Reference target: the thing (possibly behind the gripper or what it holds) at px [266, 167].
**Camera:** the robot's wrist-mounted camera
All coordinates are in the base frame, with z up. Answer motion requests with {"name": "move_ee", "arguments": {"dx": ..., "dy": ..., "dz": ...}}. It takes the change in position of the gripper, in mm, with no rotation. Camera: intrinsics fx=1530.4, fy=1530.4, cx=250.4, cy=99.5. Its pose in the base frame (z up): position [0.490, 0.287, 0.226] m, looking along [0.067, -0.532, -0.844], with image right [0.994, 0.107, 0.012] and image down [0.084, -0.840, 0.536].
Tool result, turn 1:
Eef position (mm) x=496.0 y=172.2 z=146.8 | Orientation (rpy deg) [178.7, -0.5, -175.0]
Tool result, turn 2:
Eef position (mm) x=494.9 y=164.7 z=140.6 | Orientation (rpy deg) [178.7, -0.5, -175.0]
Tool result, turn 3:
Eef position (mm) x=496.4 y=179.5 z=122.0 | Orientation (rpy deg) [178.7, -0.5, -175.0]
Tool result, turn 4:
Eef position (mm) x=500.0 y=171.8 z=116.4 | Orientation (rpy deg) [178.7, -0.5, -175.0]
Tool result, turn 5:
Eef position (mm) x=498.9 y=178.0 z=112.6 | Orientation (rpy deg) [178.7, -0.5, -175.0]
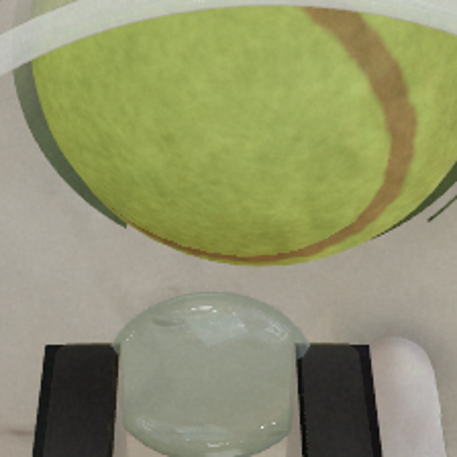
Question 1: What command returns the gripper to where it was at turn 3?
{"name": "move_ee", "arguments": {"dx": -2.5, "dy": 1.5, "dz": 9.4}}
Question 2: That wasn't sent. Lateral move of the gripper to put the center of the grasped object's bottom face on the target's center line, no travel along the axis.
{"name": "move_ee", "arguments": {"dx": 6.9, "dy": -4.6, "dz": 0.0}}
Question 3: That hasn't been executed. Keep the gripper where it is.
{"name": "move_ee", "arguments": {"dx": 0.0, "dy": 0.0, "dz": 0.0}}
